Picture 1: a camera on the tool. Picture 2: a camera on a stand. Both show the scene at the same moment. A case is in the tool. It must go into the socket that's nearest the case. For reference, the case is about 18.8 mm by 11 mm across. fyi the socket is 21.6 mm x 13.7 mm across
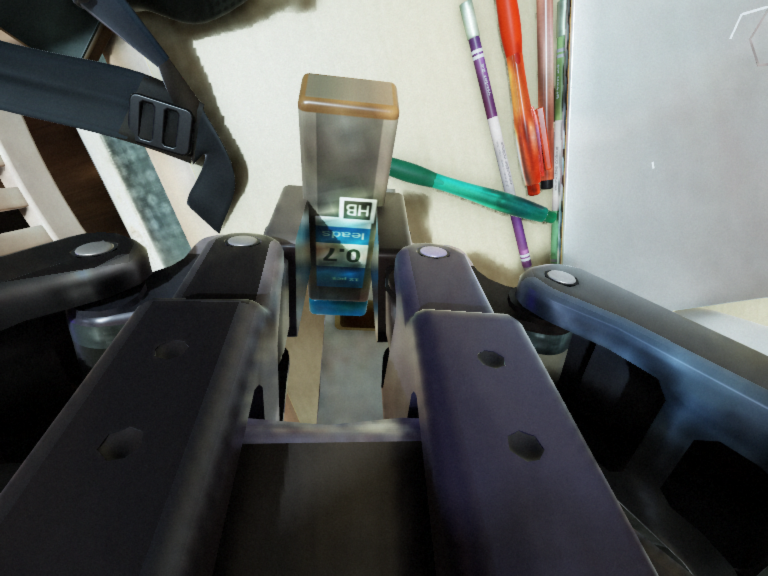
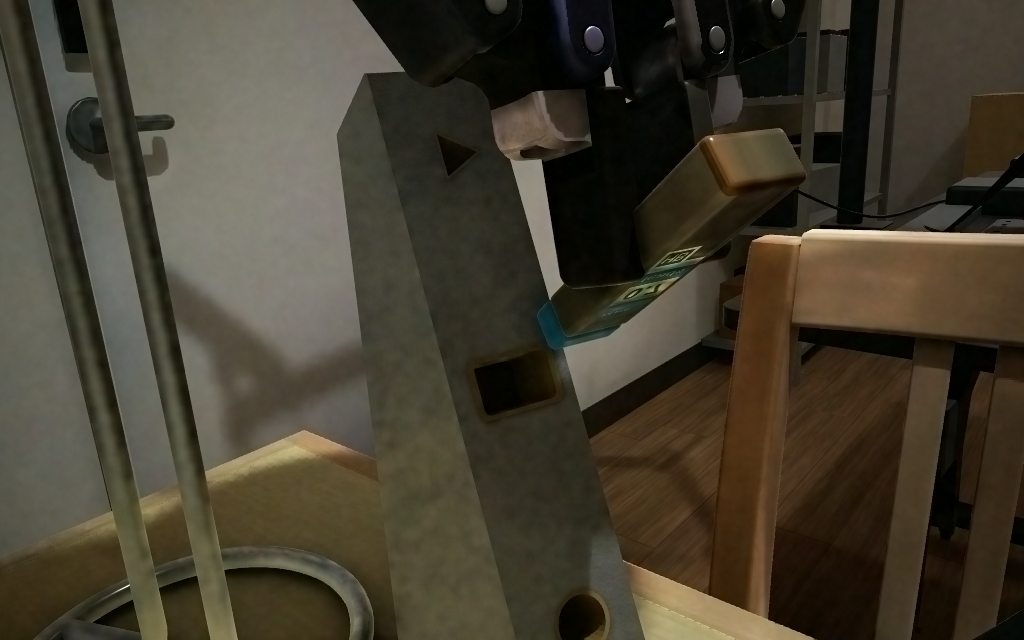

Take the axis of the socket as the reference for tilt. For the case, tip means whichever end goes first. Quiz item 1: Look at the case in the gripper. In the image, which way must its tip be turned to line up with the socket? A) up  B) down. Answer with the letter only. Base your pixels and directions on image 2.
A
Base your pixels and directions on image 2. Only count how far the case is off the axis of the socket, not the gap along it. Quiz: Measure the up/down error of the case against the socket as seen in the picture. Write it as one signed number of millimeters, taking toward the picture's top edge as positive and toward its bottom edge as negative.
+9 mm
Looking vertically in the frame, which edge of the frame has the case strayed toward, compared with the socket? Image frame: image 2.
The top edge
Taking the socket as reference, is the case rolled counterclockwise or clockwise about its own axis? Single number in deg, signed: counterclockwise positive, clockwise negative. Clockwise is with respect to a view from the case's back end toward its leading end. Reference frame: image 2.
0
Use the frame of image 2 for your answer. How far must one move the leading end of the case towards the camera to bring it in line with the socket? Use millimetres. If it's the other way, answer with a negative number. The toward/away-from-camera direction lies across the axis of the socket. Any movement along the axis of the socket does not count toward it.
+13
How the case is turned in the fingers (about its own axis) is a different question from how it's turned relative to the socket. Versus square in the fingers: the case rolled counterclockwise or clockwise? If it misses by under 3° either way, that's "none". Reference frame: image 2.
none
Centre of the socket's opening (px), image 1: (368, 314)
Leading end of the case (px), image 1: (338, 303)
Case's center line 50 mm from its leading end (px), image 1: (344, 188)
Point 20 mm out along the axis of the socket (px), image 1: (373, 276)
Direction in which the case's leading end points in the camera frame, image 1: [-0.13, 0.58, 0.80]
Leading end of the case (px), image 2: (571, 325)
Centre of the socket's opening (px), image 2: (516, 381)
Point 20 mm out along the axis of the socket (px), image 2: (551, 370)
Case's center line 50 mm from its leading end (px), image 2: (681, 226)
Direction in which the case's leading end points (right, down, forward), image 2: [-0.35, 0.39, 0.85]
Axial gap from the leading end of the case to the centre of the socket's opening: 15 mm
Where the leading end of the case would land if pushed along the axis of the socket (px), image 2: (545, 336)
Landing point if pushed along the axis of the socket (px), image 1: (336, 332)
